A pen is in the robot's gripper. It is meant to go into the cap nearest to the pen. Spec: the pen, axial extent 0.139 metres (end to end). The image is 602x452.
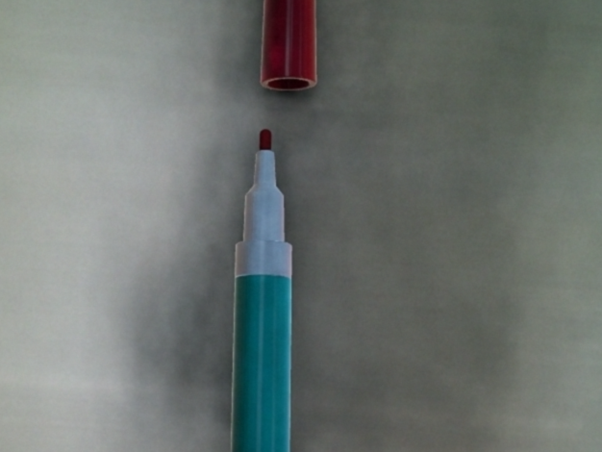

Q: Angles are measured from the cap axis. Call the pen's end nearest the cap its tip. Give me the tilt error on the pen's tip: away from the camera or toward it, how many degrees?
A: Away from the camera, 12.1°
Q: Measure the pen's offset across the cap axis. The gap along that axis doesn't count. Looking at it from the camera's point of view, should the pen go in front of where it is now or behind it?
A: behind
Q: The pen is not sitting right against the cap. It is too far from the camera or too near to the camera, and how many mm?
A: Too near to the camera, by 6.1 mm.
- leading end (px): [265, 129]
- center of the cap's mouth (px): [288, 84]
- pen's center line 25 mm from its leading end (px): [264, 213]
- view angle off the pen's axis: 68.5°
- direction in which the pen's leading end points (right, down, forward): [0.02, -0.99, 0.14]
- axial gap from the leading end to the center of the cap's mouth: 14.5 mm
